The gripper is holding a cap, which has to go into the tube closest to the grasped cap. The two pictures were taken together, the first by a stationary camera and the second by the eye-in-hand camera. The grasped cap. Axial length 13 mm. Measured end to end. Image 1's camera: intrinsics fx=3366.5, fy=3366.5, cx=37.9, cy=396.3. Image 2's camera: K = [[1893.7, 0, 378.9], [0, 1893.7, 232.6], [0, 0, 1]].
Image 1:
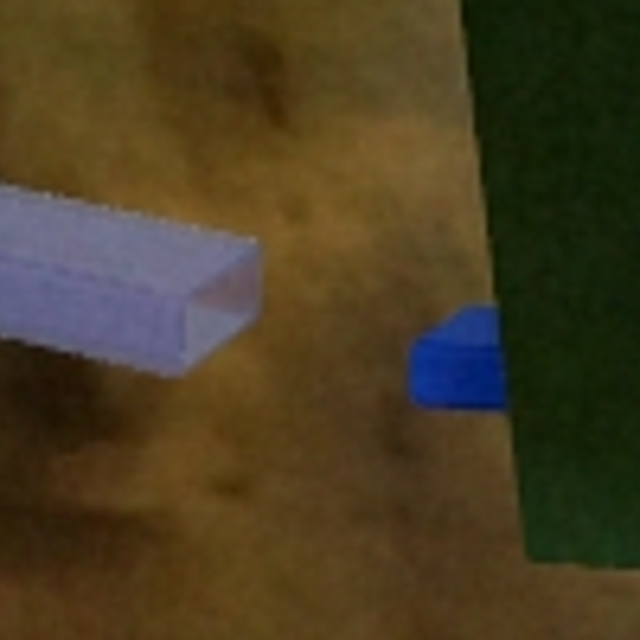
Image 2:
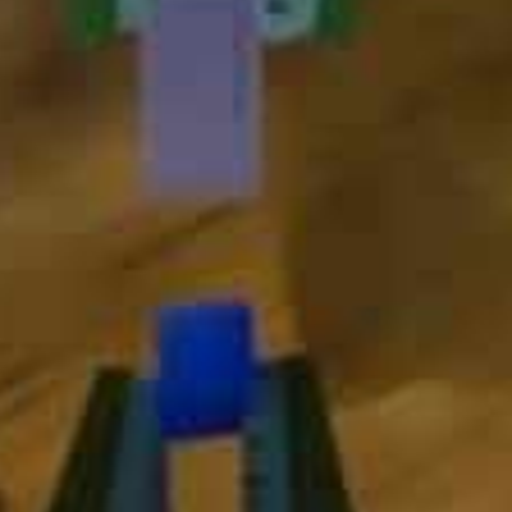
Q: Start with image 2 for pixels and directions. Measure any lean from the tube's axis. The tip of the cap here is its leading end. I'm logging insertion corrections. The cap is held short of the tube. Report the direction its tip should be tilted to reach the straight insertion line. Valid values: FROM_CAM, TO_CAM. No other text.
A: TO_CAM

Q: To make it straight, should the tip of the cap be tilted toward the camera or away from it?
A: The tip should be tilted 9° toward the camera.
